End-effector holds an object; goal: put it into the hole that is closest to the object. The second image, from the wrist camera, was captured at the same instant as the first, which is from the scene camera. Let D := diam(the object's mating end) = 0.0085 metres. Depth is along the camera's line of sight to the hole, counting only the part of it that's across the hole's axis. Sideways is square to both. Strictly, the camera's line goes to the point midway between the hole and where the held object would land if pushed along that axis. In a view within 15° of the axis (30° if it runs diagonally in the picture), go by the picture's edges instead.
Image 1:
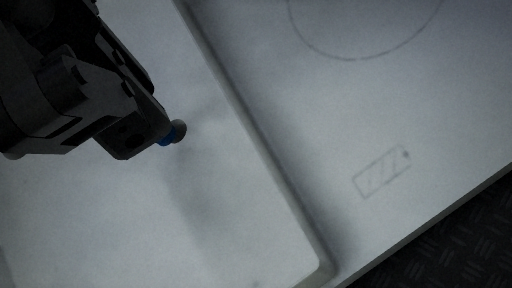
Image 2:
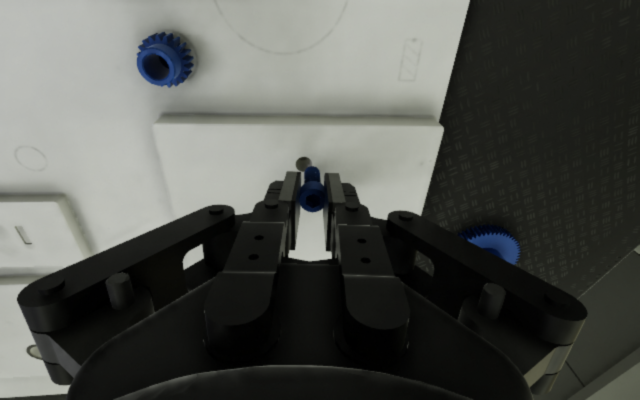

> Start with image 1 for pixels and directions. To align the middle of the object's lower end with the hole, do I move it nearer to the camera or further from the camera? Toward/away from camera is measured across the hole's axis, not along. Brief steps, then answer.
Image 1: leading end at [166, 135], hole at [175, 131]
Image 2: leading end at [312, 172], hole at [304, 164]
Let g be the gap along the axis, d the offset away from image 1's camera, and s the offset downward in image 1
s ≈ 2.9 mm
In image 1 it looks 1.9 mm out along the axis: 0.62 g + 0.78 d - 0.01 s = 1.9
In image 2 it looks 3.8 mm across the axis (right is positive): -0.94 d + 0.34 s = 3.8
Solving: g = 6.9 mm, d = -3.0 mm
Final answer: further
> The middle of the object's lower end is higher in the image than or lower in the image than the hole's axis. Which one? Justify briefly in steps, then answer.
Leading end at [166, 135], hole at [175, 131]
Gap along the axis ≈ 6.9 mm
Pushed straight in, it lands at [177, 141]
Its miss has a component of 8.3 px toward the bottom of the picture
Scale that way ≈ 2.83 px/mm
Offset = 8.3 / 2.83 = 2.9 mm
Final answer: lower
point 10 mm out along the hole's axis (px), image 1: [160, 121]
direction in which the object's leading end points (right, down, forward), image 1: [0.46, 0.38, 0.80]
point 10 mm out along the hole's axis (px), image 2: [304, 173]
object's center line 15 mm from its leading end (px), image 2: [312, 186]
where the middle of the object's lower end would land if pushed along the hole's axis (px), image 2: [311, 166]
